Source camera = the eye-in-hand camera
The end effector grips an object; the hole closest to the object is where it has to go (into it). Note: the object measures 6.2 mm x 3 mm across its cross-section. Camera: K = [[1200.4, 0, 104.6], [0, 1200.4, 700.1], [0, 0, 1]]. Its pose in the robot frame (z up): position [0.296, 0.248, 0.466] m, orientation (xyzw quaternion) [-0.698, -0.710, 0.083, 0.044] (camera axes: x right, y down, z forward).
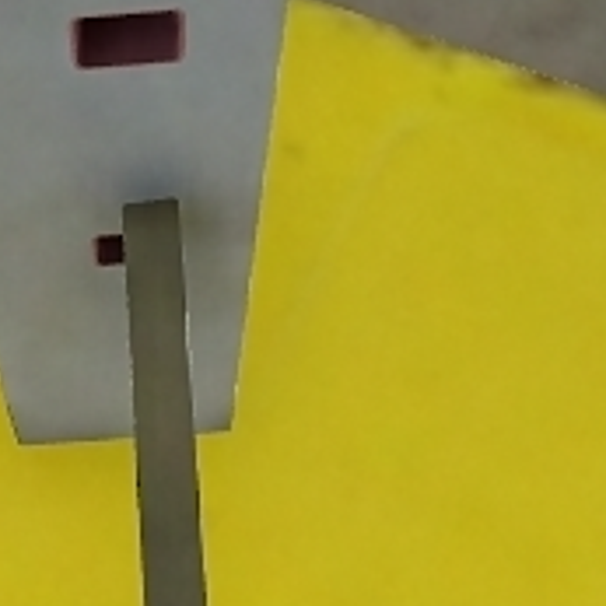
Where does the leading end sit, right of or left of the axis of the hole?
right

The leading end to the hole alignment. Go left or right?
left

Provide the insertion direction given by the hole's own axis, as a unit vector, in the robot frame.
[-1.00, -0.07, 0.00]
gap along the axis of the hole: 1.1 mm
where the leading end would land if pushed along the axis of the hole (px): (150, 197)

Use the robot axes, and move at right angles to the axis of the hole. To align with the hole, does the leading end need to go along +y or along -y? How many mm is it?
1.7 mm -y
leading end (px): (150, 206)

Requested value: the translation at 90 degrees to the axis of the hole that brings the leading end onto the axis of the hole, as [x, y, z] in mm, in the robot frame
[0.1, -1.7, -9.7]

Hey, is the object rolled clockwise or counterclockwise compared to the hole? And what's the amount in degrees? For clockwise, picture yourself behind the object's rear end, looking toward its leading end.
Can't tell exactly from this view: somewhere between 11° clockwise and 17° counterclockwise. I'd look again from closer, or from another side.
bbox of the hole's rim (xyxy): [95, 230, 177, 265]
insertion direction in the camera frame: [-0.05, -0.98, 0.18]
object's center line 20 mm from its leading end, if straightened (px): (161, 379)
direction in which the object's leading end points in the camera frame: [-0.05, -0.98, 0.20]
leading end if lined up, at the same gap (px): (137, 257)

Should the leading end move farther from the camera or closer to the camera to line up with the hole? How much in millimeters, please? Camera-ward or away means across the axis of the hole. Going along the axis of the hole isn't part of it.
9.7 mm farther

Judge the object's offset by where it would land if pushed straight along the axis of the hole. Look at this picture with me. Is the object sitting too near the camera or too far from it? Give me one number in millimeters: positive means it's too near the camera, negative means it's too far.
+9.7 mm
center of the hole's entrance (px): (136, 248)
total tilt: 1°
